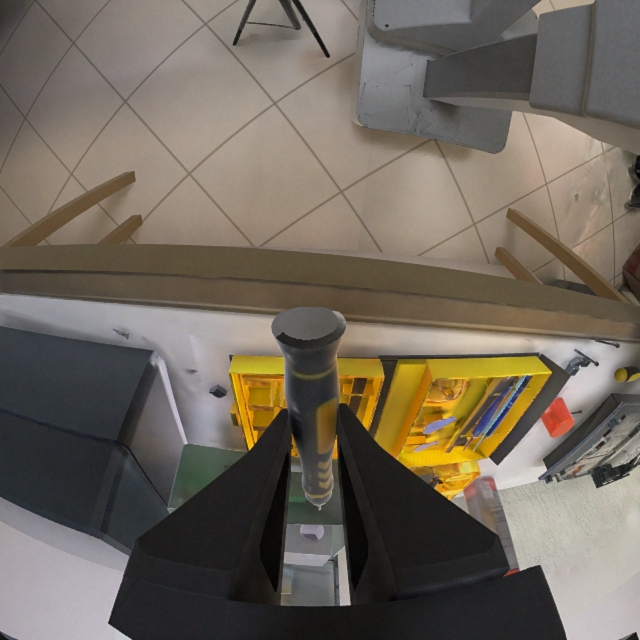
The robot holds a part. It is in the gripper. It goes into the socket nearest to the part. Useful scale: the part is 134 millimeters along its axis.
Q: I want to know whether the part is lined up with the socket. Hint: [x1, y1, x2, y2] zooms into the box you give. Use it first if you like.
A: [260, 450, 370, 560]
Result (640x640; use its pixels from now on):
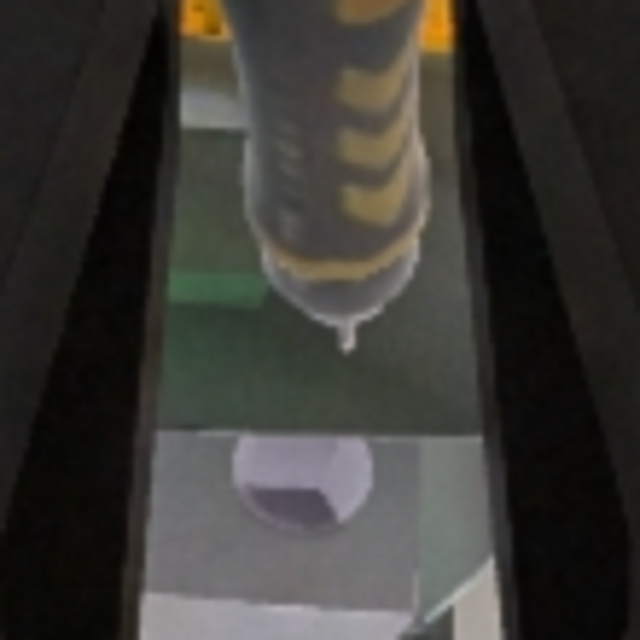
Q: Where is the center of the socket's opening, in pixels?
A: x=303, y=467
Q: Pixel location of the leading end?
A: x=346, y=344
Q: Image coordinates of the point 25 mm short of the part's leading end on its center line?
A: x=340, y=248
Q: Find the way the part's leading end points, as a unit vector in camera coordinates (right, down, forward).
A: [0.02, 0.82, 0.58]
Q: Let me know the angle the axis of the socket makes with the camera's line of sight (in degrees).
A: 15
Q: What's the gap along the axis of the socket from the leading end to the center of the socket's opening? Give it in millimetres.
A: Hard to tell from this far: roughly 41 to 67 mm. A closer look would settle it.
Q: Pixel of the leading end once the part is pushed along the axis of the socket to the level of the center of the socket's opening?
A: x=300, y=464
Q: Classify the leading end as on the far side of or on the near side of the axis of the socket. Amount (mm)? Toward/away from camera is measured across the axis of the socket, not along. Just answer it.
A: 0 mm
